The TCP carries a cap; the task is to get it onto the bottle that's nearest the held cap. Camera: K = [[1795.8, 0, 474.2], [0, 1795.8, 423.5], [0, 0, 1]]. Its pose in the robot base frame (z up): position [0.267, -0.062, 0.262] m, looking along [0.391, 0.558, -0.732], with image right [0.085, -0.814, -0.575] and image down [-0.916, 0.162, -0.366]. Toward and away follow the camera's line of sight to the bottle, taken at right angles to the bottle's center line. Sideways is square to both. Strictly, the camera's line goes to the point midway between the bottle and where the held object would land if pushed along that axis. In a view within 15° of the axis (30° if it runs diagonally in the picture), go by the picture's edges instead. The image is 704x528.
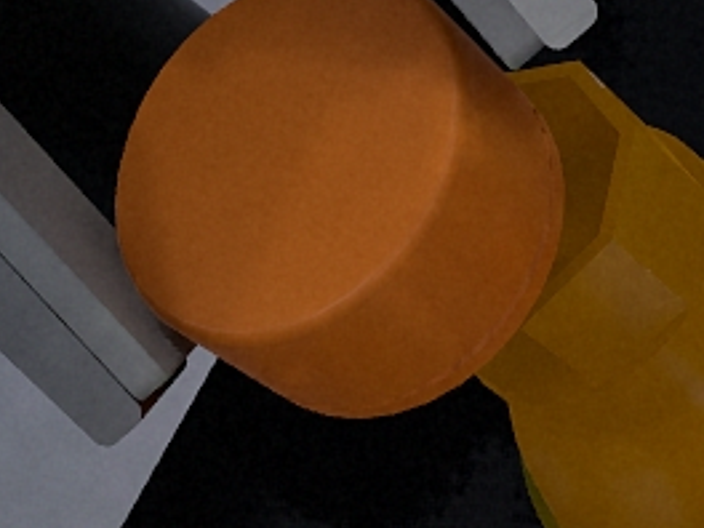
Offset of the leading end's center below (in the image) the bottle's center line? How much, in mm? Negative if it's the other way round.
8

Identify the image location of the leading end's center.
[391, 236]

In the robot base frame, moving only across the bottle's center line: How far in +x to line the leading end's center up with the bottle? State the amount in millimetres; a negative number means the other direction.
5

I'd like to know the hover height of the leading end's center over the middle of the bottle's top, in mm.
6 mm

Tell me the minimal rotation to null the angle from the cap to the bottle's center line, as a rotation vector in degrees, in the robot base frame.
[-8, 5, 0]

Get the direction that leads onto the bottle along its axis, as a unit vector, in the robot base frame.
[0.00, 0.00, -1.00]

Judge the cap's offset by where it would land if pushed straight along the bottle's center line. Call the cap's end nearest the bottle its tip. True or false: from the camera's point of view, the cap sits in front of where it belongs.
False

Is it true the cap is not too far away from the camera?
No

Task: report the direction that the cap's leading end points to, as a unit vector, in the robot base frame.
[0.09, 0.15, -0.99]

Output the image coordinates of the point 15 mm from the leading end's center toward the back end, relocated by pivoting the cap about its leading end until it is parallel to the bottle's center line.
[274, 151]

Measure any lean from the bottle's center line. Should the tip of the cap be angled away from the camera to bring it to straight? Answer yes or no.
no

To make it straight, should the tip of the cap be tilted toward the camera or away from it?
The tip should be tilted 10° toward the camera.

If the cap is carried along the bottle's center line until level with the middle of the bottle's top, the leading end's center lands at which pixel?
[430, 265]

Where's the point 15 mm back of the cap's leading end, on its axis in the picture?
[295, 160]

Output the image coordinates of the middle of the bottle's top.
[500, 197]
